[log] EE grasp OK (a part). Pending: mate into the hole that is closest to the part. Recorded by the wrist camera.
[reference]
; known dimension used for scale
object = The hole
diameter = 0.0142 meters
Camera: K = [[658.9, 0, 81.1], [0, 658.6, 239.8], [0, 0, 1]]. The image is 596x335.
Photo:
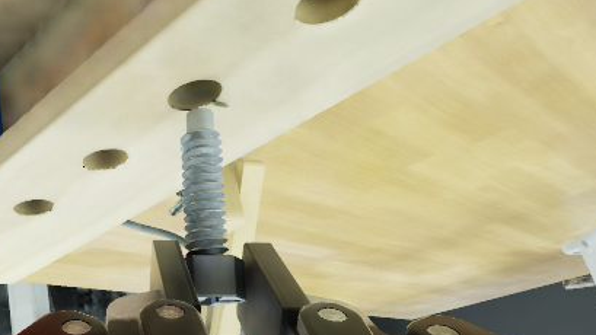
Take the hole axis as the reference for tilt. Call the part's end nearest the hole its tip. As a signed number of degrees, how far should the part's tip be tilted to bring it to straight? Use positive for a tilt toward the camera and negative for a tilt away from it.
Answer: -5°
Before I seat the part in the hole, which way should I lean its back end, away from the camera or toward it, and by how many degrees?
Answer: Toward the camera, by 5 degrees.
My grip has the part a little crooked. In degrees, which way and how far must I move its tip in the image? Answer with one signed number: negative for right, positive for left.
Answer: 8°
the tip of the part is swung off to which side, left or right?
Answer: right
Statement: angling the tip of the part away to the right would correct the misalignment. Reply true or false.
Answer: false
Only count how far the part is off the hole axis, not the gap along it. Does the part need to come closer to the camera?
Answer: Yes.
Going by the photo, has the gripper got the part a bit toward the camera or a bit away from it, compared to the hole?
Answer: A bit away from the camera, 3.4 mm.
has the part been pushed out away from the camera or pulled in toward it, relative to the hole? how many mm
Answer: pushed out away from the camera, 3.4 mm
